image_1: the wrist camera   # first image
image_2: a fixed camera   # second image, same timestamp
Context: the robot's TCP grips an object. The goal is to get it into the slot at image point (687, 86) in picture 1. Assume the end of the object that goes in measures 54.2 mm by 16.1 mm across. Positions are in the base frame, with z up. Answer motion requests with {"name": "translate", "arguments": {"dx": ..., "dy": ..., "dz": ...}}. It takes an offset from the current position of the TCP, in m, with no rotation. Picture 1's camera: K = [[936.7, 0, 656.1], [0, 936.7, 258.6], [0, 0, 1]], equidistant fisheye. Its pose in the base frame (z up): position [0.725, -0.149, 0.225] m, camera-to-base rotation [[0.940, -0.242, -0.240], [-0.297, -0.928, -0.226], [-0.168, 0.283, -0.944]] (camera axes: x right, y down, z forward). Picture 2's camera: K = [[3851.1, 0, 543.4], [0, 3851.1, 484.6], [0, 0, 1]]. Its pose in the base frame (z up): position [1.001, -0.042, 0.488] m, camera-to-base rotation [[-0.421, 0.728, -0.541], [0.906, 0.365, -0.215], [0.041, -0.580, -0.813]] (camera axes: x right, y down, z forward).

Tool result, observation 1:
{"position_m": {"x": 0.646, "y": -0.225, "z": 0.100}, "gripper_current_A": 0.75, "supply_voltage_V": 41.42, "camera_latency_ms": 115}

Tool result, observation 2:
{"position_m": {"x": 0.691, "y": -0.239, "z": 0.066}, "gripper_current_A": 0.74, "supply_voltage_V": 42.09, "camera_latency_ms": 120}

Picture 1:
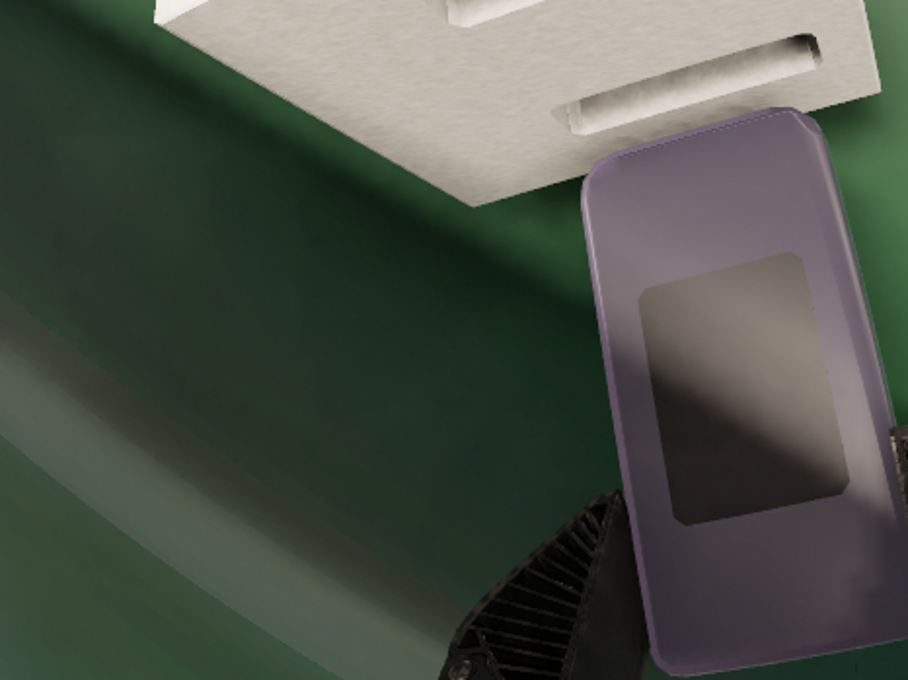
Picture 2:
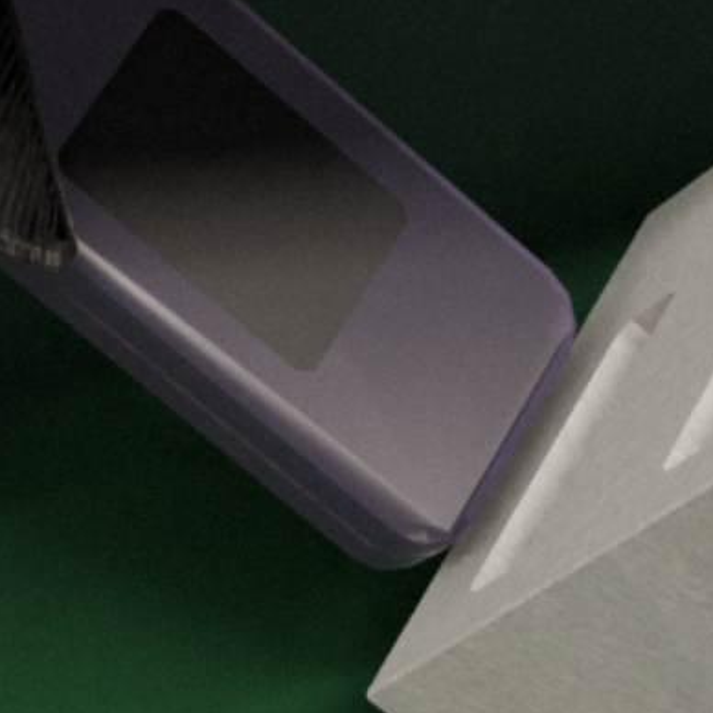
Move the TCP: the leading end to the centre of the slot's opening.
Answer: {"name": "translate", "arguments": {"dx": 0.004, "dy": 0.013, "dz": 0.015}}
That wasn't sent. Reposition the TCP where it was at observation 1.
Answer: {"name": "translate", "arguments": {"dx": -0.045, "dy": 0.014, "dz": 0.034}}
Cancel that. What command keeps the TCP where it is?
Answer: {"name": "translate", "arguments": {"dx": 0.000, "dy": 0.000, "dz": 0.000}}
